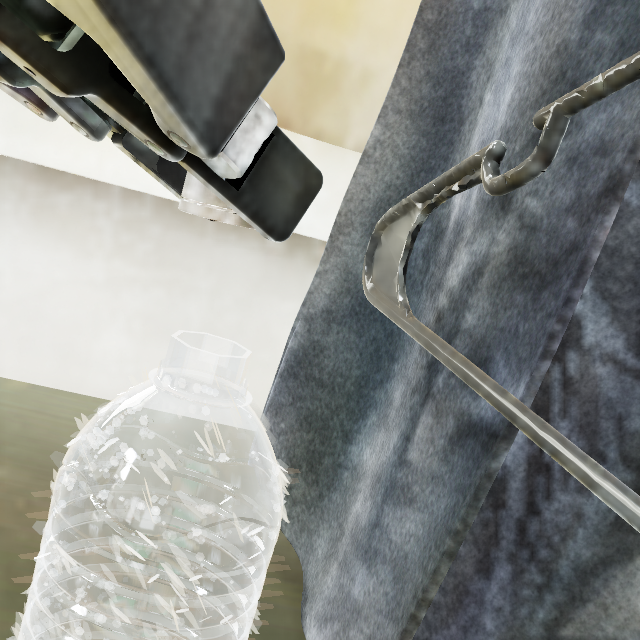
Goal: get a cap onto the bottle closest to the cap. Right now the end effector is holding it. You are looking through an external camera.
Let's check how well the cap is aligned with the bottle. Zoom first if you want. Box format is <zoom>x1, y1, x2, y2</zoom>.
<zoom>80, 130, 340, 390</zoom>
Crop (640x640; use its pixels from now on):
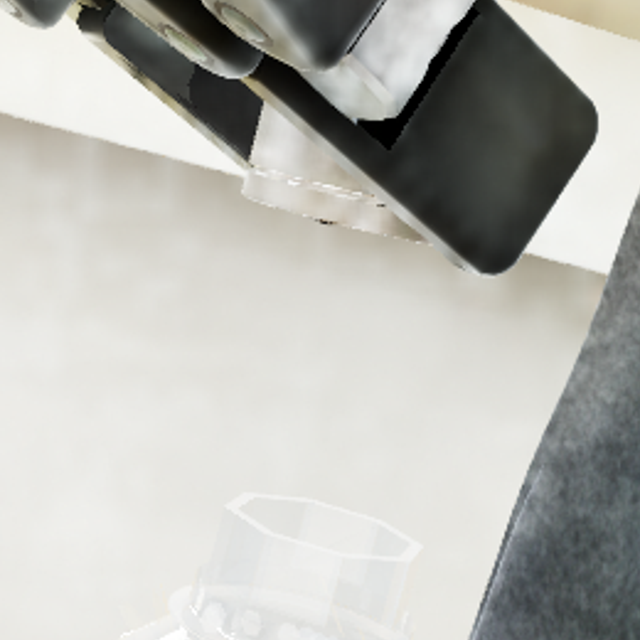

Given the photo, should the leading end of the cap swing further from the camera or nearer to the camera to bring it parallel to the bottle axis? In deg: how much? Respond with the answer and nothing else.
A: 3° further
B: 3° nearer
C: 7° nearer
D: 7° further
A

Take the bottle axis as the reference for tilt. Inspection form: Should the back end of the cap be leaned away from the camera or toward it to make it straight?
The back end should be leaned 3° toward the camera.

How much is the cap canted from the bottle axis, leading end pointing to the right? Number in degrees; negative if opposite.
+2

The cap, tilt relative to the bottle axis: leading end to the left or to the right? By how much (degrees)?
2° right

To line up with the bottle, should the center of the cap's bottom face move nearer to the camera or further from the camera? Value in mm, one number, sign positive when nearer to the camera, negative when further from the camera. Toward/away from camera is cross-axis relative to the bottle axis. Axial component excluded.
-3
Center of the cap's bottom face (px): (371, 224)
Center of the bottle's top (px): (325, 526)
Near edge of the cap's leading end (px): (368, 231)
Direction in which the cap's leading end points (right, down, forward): [-0.23, 0.96, 0.14]
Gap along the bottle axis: 34 mm
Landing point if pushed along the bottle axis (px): (293, 524)
